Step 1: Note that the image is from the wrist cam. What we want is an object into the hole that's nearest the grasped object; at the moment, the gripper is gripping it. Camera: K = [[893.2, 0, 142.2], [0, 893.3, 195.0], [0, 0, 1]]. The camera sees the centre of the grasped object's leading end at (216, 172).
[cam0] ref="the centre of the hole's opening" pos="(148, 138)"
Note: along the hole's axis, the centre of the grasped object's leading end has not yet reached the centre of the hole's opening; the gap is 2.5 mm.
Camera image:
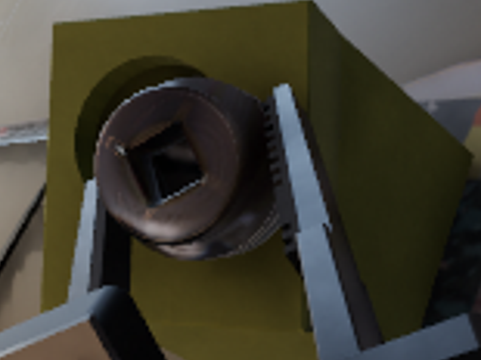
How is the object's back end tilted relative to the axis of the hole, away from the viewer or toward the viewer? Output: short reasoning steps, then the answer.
Leading end at (216, 172)
30 mm back along its center line: (177, 166)
If it were straight, that would be at (172, 158)
The difference has a component of 7.4 px toward the viewer
At about 4.1 px/mm, that's 7.4 / 4.1 = 1.8 mm
Its back end leans asin(1.8 / 30) = 3° that way, so its leading end points away from the viewer
So: toward
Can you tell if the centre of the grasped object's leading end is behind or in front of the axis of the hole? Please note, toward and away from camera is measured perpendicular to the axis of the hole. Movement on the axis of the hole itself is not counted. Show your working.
Leading end at (216, 172), hole at (148, 138)
Gap along the axis ≈ 2.5 mm
Pushed straight in, it lands at (220, 173)
Its miss has a component of 79.2 px toward the viewer
Scale that way ≈ 3.51 px/mm
Offset = 79.2 / 3.51 = 22.6 mm
So: in front
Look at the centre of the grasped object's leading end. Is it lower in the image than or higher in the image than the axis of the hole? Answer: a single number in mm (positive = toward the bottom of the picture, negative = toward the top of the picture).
2.9
